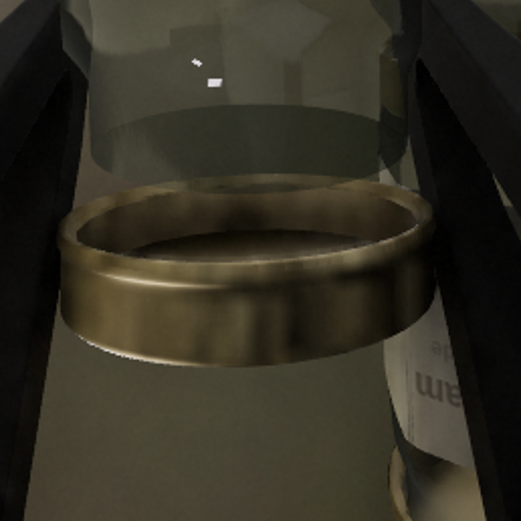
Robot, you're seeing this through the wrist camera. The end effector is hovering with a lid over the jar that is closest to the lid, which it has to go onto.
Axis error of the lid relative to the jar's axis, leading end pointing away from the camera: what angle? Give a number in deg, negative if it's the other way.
7.2

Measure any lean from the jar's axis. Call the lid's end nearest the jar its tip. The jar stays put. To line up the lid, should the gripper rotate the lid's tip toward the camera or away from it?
Rotate the tip 7.2° toward the camera.

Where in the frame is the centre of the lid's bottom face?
(247, 208)

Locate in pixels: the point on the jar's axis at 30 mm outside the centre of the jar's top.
(250, 388)

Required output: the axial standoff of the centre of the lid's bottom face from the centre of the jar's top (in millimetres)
8.3 mm

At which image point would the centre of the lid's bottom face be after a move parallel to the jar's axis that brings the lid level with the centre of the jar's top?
(247, 141)
